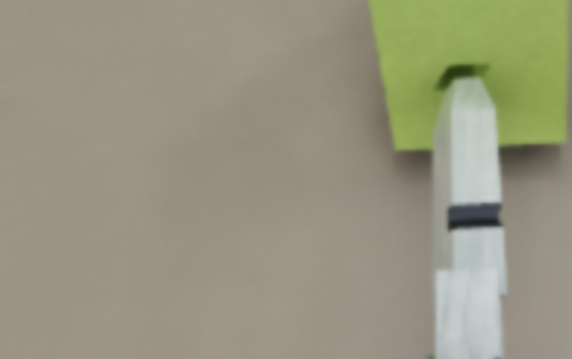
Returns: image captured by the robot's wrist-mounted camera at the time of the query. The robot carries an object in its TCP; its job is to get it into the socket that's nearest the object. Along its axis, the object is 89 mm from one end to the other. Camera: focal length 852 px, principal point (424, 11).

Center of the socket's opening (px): (461, 77)
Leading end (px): (462, 83)
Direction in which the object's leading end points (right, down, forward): [0.01, -0.68, 0.74]
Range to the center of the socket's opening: 21.7 cm
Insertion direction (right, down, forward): [0.02, -0.64, 0.77]
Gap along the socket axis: 5.7 mm
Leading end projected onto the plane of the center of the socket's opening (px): (462, 67)
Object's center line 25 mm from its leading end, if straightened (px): (464, 161)
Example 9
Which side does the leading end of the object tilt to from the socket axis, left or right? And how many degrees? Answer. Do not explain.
0 degrees
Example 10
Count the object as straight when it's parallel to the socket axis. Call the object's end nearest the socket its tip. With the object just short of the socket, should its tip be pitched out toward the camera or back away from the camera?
Back away from the camera
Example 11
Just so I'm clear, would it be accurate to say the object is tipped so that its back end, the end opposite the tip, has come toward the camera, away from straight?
No
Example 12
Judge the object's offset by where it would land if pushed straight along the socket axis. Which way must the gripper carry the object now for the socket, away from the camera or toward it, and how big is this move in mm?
Away from the camera, 3.4 mm.
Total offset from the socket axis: 3.4 mm
